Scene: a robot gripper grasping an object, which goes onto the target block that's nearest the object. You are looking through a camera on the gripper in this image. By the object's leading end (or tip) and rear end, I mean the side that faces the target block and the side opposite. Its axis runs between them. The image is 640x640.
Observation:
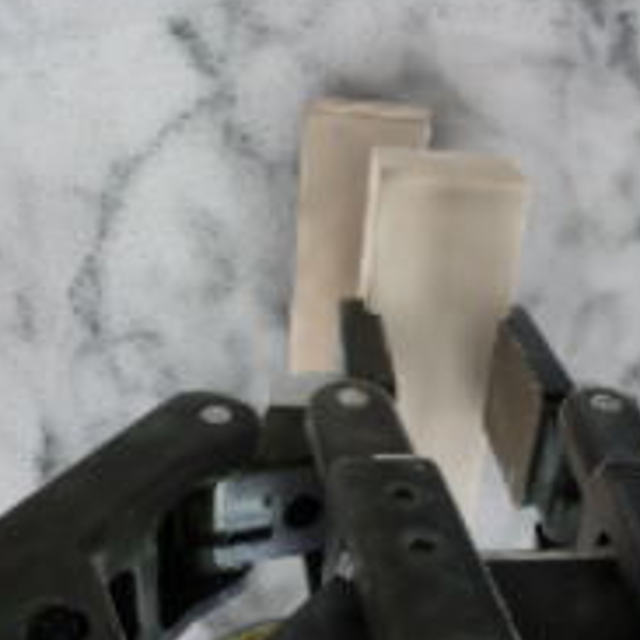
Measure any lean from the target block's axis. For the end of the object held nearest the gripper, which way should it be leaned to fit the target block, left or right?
left
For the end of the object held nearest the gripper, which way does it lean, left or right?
right
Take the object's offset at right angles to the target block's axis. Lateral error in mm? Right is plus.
14 mm
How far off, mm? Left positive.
-14 mm
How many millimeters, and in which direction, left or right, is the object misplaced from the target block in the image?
14 mm, right
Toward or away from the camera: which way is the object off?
Away from the camera
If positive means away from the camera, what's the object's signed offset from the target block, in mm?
+1 mm
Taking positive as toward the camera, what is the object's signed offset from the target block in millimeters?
-1 mm
